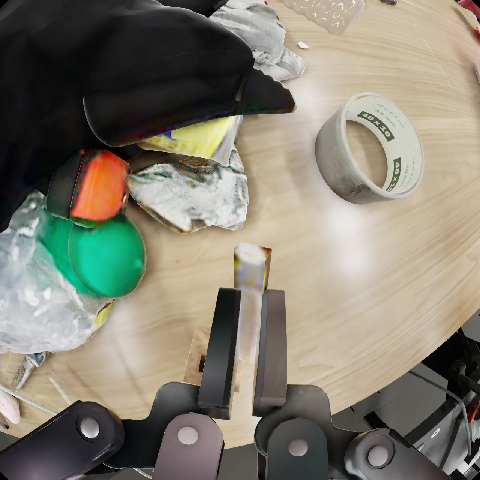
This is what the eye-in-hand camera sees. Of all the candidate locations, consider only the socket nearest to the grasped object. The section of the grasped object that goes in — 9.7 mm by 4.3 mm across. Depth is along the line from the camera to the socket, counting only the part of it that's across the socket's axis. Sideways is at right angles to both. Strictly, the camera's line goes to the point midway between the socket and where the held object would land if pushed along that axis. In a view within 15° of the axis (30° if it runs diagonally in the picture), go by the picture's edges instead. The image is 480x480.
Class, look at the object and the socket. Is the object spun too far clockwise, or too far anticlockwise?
clockwise

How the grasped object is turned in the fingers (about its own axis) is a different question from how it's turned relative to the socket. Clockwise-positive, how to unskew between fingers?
-22°

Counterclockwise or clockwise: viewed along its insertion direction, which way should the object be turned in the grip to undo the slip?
It should be turned counterclockwise in the grip.

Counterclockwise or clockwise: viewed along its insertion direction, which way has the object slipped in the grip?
It has slipped clockwise in the grip.

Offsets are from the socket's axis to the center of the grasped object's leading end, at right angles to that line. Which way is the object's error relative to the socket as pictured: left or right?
Right

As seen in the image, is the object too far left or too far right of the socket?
Too far right

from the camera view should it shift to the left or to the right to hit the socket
to the left

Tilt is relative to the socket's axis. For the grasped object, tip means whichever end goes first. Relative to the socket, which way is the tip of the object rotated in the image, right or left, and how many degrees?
Right, 14 degrees
